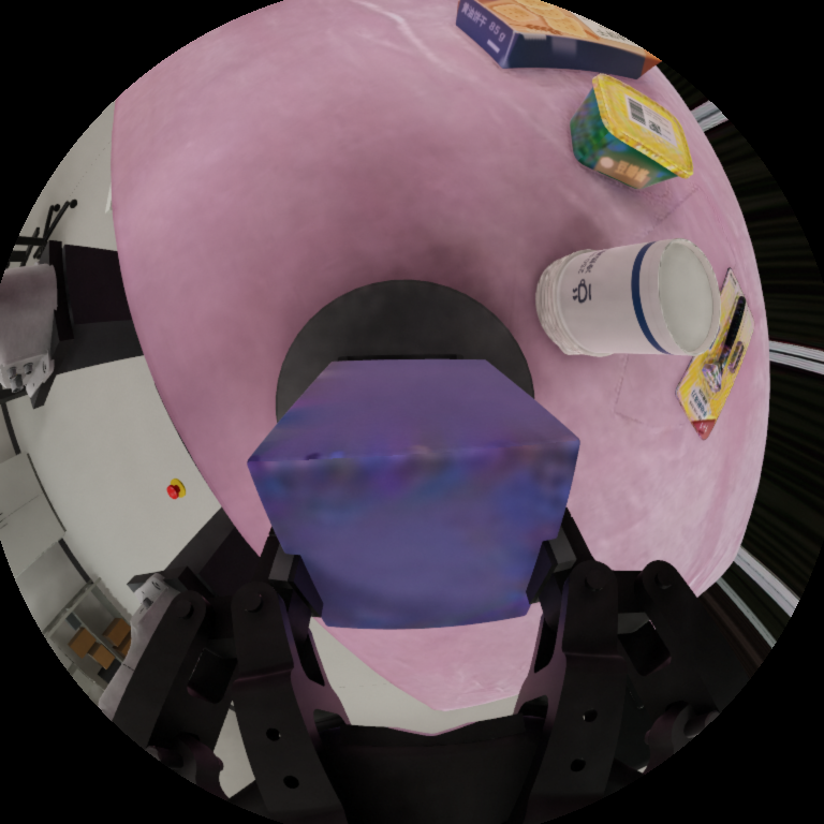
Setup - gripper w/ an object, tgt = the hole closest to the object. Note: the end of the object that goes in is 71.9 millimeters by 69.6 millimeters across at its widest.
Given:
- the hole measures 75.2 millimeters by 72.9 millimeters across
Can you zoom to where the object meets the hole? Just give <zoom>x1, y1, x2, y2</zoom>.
<zoom>260, 280, 590, 610</zoom>
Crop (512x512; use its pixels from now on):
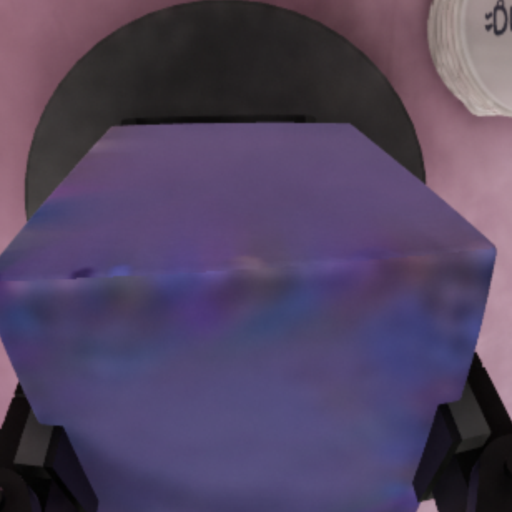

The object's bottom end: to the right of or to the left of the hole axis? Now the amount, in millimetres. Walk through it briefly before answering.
Leading end at [237, 241], hole at [223, 217]
Gap along the axis ≈ 34.5 mm
Pushed straight in, it lands at [236, 209]
Its miss has a component of 12.9 px to the right
Scale that way ≈ 2.72 px/mm
Offset = 12.9 / 2.72 = 4.7 mm
=> Right, 4.7 mm

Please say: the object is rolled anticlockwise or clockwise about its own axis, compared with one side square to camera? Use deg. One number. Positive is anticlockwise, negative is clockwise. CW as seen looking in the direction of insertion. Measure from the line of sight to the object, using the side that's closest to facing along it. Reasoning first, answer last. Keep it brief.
Across its leading end, its midline runs from [122, 243] to [350, 239]
Square to the camera, that would run from [122, 245] to [351, 236]
So it's rolled about 1° clockwise
=> -1

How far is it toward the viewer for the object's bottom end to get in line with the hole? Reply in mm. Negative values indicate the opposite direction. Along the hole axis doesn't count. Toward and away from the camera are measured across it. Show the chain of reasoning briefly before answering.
Leading end at [237, 241], hole at [223, 217]
Gap along the axis ≈ 34.5 mm
Pushed straight in, it lands at [236, 209]
Its miss has a component of 8.7 px toward the viewer
Scale that way ≈ 2.6 px/mm
Offset = 8.7 / 2.6 = 3.3 mm
=> -3.3

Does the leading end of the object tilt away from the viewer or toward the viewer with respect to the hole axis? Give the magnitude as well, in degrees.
Toward, 6 degrees

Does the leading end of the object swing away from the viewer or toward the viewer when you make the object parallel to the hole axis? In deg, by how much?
Away, 6 degrees

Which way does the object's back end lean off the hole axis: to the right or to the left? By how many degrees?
Right, 1 degree
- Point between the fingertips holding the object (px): [245, 346]
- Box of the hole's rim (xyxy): [120, 115, 322, 307]
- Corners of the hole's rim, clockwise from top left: [120, 118], [322, 115], [315, 305], [136, 307]
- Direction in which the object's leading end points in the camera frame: [-0.02, -0.37, 0.93]
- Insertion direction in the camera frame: [0.00, -0.27, 0.96]
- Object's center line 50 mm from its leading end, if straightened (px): [237, 329]
